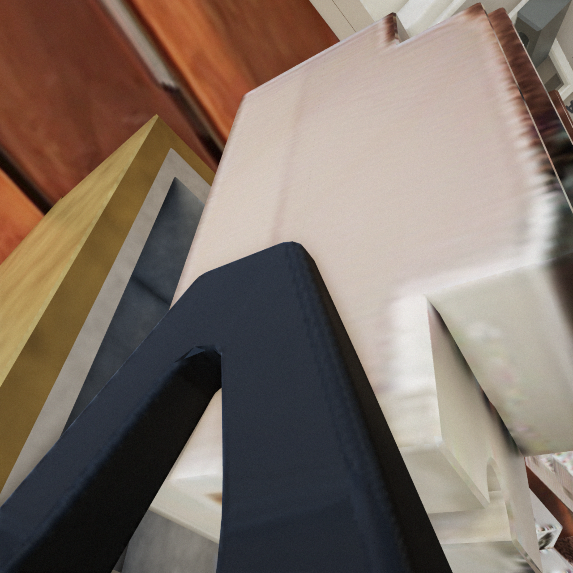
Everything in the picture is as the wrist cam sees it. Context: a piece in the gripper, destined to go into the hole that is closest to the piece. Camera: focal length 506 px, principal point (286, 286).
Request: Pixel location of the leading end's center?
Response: (264, 296)

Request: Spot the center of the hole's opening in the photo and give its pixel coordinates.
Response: (199, 351)

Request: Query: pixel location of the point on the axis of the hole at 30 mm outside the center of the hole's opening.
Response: (327, 283)

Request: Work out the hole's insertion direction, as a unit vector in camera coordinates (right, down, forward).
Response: [-0.77, 0.43, 0.46]

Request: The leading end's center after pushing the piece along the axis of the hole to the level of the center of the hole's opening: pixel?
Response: (187, 339)

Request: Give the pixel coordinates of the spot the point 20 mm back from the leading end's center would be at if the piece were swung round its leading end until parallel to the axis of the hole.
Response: (363, 241)

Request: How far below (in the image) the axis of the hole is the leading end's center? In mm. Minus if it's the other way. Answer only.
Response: -3.1

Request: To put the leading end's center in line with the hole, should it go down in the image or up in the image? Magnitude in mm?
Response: 3.1 mm down

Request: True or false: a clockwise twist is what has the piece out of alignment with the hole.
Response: False

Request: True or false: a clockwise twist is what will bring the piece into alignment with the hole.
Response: True

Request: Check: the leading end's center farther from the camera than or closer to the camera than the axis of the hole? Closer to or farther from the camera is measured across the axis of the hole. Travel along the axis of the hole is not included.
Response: closer

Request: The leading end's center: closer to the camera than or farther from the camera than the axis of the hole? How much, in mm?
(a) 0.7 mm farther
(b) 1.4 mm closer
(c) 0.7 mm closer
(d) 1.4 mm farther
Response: b

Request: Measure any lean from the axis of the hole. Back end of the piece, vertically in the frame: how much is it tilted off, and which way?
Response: 9°, down

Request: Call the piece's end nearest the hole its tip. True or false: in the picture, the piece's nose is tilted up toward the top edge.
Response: True
